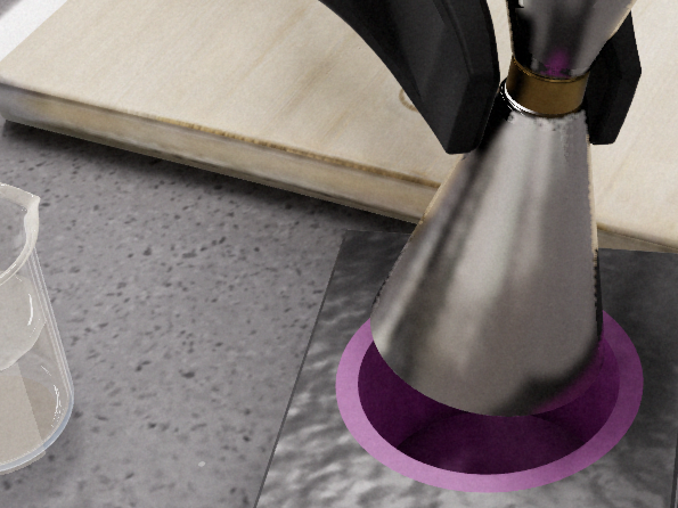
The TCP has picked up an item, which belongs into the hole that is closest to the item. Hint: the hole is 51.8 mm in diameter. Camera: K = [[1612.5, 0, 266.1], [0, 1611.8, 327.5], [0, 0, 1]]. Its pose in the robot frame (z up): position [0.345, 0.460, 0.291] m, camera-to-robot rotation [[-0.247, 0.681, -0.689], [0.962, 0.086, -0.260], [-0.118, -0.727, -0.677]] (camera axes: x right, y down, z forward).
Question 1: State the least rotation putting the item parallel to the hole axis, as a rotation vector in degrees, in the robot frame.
[11, 2, 0]

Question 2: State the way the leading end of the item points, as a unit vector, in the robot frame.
[0.04, -0.19, -0.98]

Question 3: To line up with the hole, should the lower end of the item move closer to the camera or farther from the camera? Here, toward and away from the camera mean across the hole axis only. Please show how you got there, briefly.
Leading end at x=487, y=331, hole at x=487, y=377
Gap along the axis ≈ 7.1 mm
Pushed straight in, it lands at x=487, y=356
Its miss has a component of 20.3 px farther from the camera
Scale that way ≈ 3.5 px/mm
Offset = 20.3 / 3.5 = 5.8 mm
So: Closer

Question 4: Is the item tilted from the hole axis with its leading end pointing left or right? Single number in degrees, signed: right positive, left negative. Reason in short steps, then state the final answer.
Leading end at x=487, y=331
50 mm back along its center line: x=535, y=129
If it were straight, that would be at x=479, y=128
The difference has a component of 55.1 px right
At about 5.68 px/mm, that's 55.1 / 5.68 = 9.7 mm
Its back end leans asin(9.7 / 50) = 11° that way, so its leading end points left
So: -11

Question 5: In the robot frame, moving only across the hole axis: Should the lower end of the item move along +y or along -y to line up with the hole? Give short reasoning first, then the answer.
Move right ≈ -0.3 mm, along [-0.18, 0.98, 0.00]
Move farther from the camera ≈ -5.8 mm, along [-0.98, -0.18, 0.00]
y: -0.3 × 0.98 + -5.8 × -0.18 = 0.8 mm
So: +y
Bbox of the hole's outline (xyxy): [358, 290, 619, 473]
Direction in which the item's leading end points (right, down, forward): [-0.08, 0.72, 0.69]
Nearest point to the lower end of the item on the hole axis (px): x=486, y=351
